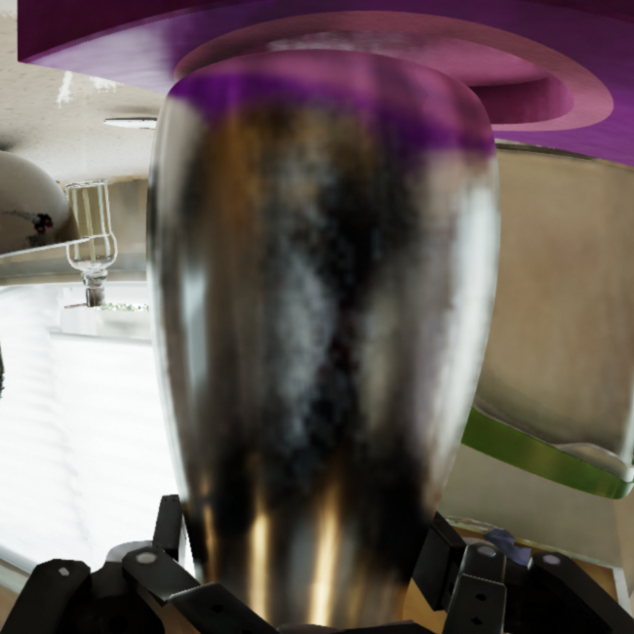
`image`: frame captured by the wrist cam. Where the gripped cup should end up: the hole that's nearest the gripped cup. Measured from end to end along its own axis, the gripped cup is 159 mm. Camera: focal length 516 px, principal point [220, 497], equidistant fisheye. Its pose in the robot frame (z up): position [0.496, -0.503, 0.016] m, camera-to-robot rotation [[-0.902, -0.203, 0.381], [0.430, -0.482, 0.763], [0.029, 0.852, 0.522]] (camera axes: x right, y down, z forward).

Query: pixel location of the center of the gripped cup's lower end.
[326, 98]

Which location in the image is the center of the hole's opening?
[396, 88]

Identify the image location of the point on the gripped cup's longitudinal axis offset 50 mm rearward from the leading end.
[326, 289]

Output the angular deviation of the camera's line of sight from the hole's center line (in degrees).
75.8 degrees

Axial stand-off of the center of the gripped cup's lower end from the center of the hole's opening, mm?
3.5 mm

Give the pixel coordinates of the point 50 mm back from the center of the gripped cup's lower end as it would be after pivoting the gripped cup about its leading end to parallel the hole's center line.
[325, 288]

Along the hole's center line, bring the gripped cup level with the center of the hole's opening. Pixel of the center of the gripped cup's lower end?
[325, 85]

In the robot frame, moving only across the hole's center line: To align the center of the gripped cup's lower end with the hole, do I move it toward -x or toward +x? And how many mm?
-x, 16.5 mm

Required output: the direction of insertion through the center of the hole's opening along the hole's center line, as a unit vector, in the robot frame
[0.00, 0.00, -1.00]

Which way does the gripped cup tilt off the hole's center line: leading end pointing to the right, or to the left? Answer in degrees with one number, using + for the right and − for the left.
-0.5

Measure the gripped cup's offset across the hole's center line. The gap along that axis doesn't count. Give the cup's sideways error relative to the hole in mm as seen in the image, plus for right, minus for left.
-16.9 mm

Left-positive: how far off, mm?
16.9 mm

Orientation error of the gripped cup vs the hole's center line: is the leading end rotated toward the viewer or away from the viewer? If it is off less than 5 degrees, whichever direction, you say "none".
none

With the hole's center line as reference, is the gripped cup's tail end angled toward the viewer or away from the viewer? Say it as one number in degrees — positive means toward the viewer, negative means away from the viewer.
2.6
